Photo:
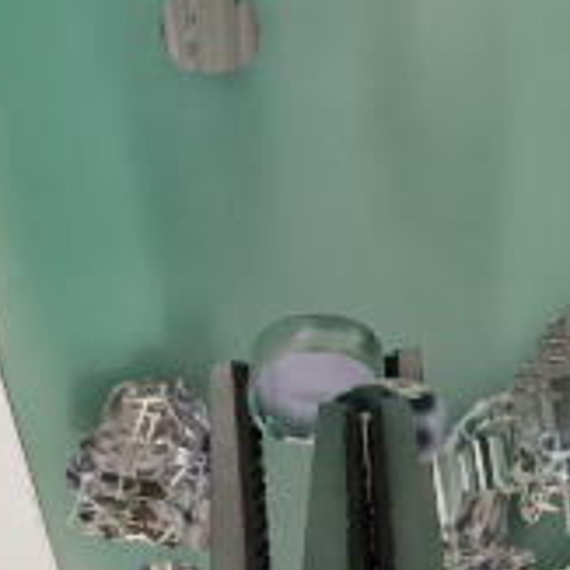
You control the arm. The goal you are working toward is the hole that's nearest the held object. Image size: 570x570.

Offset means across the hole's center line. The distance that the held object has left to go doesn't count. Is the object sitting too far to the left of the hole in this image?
No
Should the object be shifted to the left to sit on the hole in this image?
Yes
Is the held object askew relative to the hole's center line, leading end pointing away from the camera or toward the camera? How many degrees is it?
1 deg away
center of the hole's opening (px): [316, 398]
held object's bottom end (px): [386, 423]
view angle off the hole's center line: 35 deg
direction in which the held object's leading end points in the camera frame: [-0.02, -0.57, 0.82]
